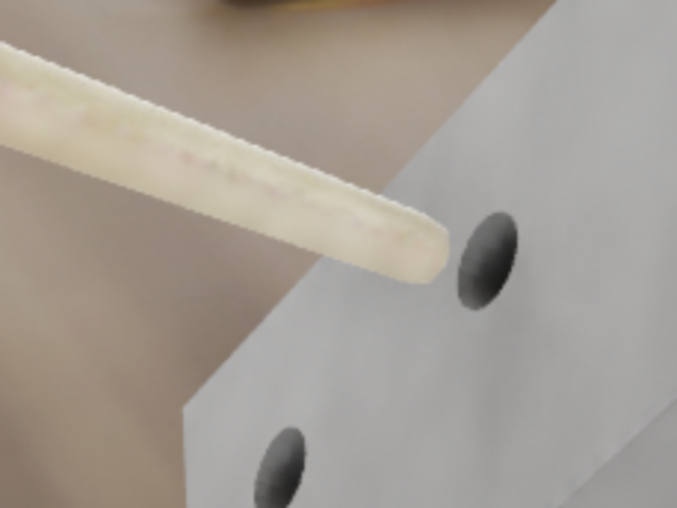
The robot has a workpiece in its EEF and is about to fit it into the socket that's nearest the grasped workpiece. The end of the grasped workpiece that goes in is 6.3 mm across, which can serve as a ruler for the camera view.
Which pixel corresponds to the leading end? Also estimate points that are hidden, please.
(440, 258)

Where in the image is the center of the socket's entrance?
(487, 260)

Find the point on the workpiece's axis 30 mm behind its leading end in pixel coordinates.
(102, 131)

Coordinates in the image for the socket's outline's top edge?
(505, 211)

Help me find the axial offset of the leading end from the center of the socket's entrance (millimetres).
6.4 mm

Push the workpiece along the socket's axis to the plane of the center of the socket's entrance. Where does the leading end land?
(507, 283)

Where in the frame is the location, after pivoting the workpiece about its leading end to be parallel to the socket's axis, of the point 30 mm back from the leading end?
(103, 131)

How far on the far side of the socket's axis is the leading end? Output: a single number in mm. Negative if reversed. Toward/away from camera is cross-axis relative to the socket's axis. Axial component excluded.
-4.3

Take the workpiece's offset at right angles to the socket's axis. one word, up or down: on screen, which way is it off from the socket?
down

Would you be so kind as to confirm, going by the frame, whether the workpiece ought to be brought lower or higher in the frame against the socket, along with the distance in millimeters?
Higher, 1.1 mm

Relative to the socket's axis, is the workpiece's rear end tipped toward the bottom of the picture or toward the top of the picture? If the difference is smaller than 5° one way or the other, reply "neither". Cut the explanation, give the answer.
neither
